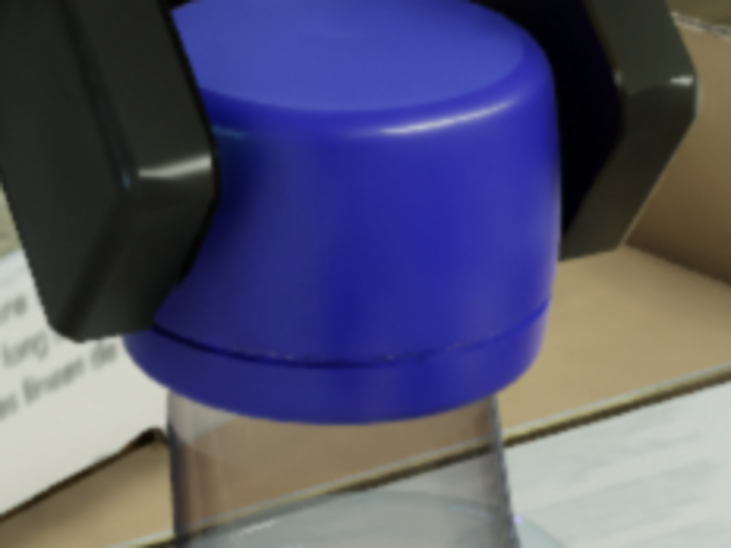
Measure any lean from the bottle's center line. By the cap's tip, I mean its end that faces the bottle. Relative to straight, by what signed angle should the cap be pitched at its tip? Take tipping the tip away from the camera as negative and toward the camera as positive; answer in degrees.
-5°
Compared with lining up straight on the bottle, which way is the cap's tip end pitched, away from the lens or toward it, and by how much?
Toward the lens, 5°
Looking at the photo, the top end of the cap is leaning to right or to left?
right
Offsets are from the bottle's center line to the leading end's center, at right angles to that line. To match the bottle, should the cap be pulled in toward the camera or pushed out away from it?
Pushed out
